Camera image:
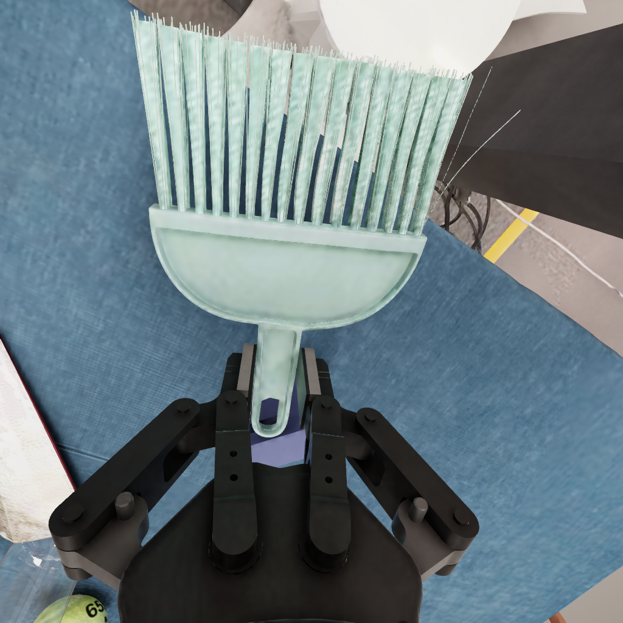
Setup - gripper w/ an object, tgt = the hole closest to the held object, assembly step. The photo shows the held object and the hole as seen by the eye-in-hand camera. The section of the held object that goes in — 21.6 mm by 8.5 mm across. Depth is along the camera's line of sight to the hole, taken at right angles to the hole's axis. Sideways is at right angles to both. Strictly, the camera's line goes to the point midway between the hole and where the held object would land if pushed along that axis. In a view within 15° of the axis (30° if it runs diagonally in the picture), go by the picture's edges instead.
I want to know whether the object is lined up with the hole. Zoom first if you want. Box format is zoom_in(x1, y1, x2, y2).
zoom_in(160, 330, 310, 480)
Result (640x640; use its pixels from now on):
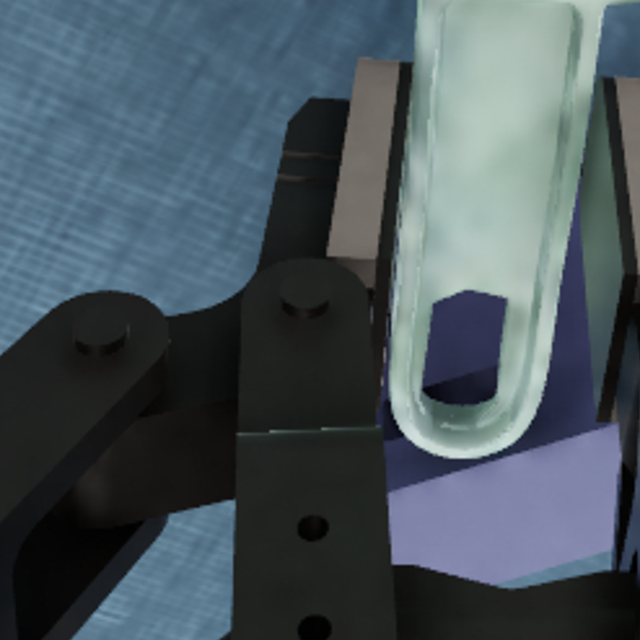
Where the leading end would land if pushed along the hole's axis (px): (463, 449)
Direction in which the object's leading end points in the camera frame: [-0.13, 0.87, 0.48]
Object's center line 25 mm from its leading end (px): (472, 307)
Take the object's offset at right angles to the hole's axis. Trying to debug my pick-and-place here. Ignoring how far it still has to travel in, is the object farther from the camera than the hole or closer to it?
Closer
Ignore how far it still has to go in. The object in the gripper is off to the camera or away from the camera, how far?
To the camera, 10 mm.
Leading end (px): (458, 439)
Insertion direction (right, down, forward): [0.27, 0.84, 0.46]
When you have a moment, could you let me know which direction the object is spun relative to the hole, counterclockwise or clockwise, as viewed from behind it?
Clockwise
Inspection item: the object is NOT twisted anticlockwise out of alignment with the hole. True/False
True
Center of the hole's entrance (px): (452, 400)
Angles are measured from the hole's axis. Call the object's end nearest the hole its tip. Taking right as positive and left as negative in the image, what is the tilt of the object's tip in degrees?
-21.3°
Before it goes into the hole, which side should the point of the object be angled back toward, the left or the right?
It should be angled back toward the right.
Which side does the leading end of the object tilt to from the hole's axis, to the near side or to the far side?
Far side
